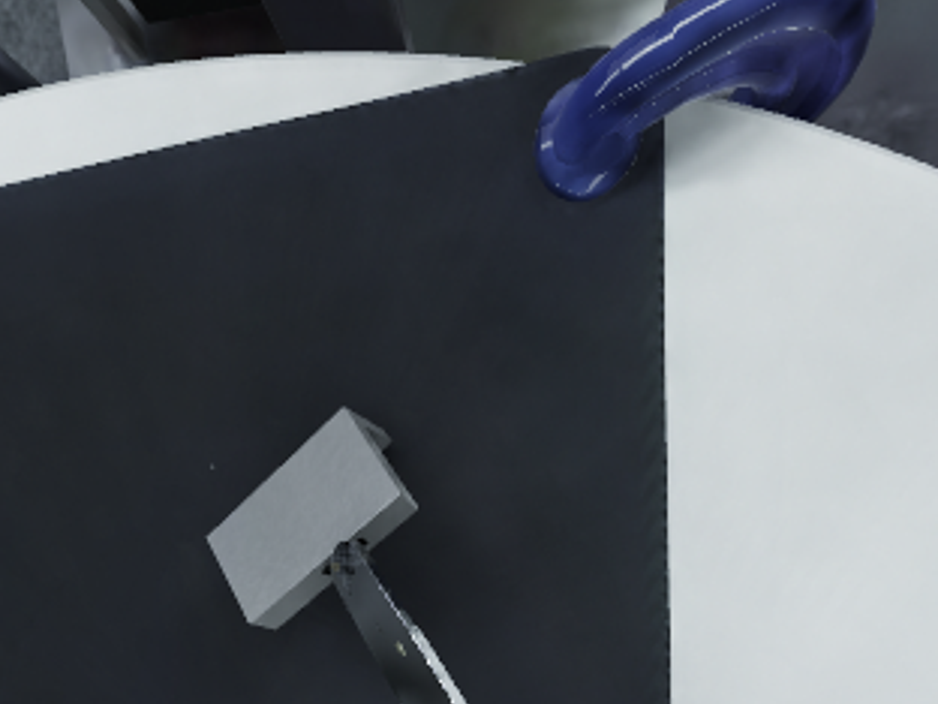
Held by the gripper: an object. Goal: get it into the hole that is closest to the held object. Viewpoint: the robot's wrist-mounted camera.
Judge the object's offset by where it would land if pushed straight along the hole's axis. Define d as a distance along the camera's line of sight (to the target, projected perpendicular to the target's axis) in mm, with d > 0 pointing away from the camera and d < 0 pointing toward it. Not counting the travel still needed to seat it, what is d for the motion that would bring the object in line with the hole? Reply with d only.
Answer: 7

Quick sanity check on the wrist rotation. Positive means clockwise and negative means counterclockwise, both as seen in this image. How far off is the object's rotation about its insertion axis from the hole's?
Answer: -23.2°

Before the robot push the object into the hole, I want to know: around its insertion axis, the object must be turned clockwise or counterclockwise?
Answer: Clockwise

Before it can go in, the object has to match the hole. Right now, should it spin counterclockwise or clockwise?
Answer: clockwise
